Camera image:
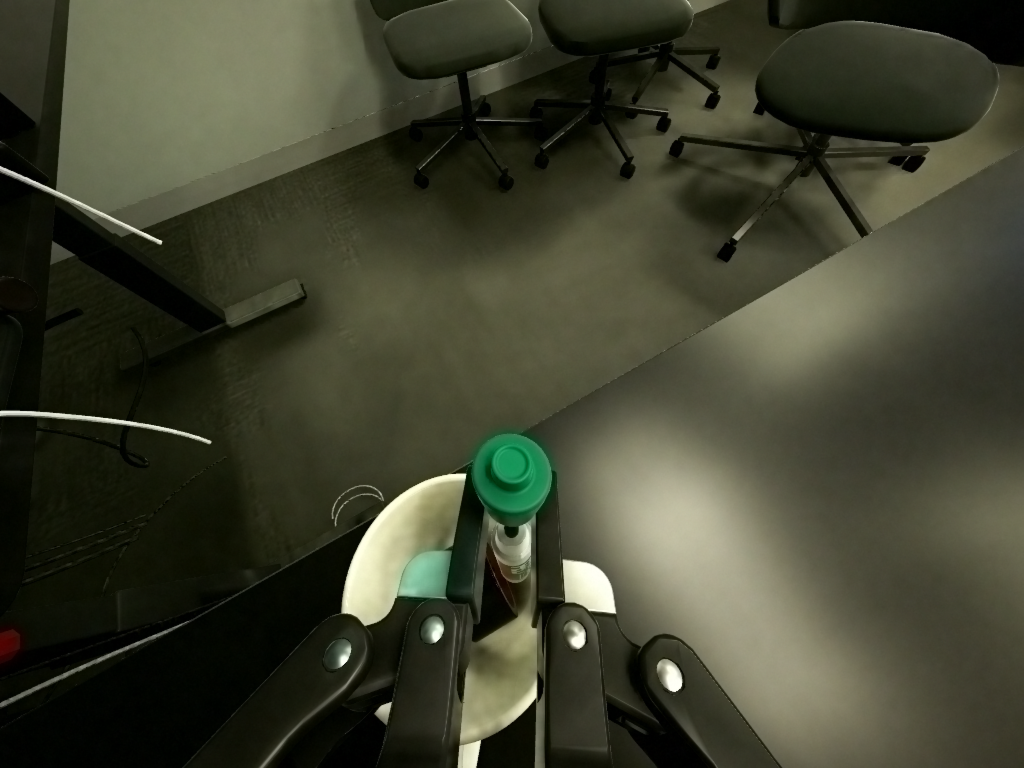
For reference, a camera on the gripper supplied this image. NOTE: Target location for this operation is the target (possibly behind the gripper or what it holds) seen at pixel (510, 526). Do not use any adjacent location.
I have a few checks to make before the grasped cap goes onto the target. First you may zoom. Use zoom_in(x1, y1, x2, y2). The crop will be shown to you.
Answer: zoom_in(450, 420, 570, 540)
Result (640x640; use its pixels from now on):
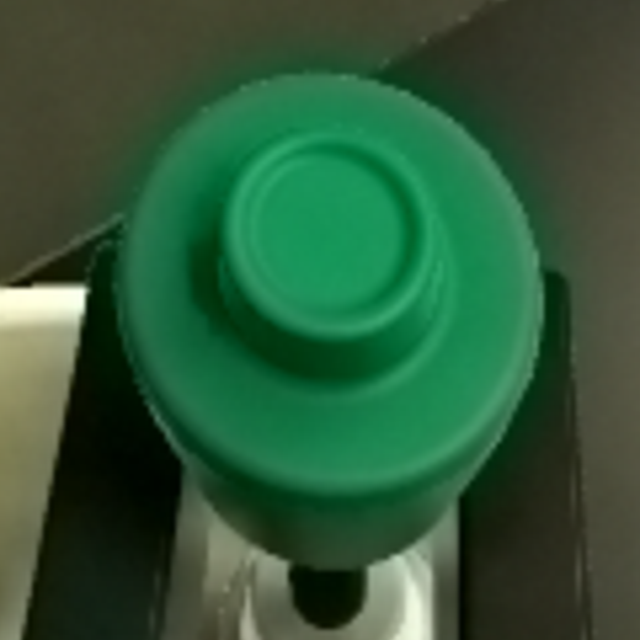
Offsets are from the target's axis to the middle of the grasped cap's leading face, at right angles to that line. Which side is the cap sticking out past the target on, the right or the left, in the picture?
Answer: right
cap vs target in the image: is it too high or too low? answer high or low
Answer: high
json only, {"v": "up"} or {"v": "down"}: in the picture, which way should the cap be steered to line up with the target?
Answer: {"v": "down"}
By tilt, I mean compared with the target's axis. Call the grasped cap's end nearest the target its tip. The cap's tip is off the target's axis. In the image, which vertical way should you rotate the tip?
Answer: Up
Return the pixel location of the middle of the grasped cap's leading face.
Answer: (325, 407)
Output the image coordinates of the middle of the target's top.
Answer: (325, 570)
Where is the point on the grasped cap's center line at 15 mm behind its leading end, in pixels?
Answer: (326, 317)
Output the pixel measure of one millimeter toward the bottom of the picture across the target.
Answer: 16.6
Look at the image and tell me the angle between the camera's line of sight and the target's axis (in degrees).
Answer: 6
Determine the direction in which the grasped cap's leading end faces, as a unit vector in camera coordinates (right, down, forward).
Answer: [-0.01, 0.55, 0.83]
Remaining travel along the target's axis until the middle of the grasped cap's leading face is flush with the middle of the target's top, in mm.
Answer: Unclear from nearly end-on: probably 17 to 31 mm. A look from the side would help.
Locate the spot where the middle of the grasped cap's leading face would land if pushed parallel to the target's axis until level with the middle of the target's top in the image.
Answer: (355, 467)
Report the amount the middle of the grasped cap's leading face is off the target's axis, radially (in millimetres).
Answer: 6.6
